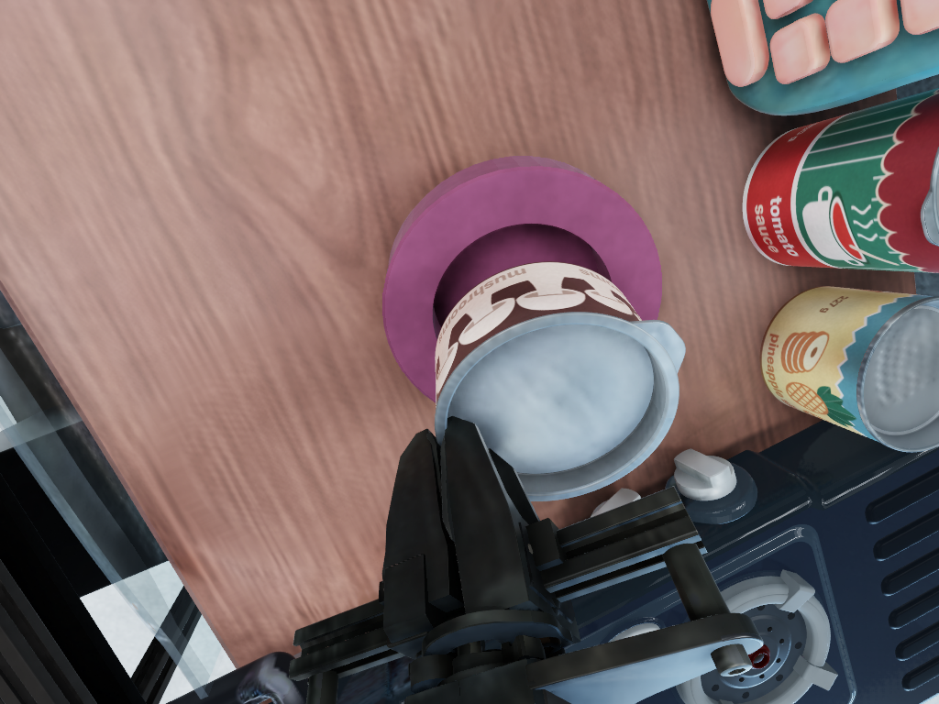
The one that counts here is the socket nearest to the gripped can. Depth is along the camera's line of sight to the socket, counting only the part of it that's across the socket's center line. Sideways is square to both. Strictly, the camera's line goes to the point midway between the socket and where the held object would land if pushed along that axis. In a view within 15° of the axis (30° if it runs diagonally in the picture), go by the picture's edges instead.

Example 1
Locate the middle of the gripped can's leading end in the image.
(535, 354)
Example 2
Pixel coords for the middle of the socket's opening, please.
(523, 314)
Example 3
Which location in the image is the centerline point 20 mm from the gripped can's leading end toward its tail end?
(549, 392)
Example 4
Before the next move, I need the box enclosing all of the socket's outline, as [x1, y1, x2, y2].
[432, 223, 613, 389]
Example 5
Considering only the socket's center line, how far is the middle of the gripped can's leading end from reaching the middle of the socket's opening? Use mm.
27.0 mm
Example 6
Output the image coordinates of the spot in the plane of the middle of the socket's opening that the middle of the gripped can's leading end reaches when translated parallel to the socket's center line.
(522, 318)
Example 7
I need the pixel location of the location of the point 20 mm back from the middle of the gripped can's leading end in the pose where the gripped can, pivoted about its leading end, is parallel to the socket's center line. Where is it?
(548, 388)
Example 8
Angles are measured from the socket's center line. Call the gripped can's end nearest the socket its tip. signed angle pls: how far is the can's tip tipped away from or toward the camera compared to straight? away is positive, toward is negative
-4°
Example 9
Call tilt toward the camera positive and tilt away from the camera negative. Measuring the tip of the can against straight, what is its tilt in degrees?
+4°
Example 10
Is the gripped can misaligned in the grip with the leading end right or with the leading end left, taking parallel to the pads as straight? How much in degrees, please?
Left, 1°
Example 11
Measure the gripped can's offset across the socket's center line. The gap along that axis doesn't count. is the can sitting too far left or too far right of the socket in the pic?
too far left
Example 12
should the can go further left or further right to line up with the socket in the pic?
further right
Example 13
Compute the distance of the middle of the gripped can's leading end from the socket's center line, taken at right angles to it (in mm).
1.6 mm
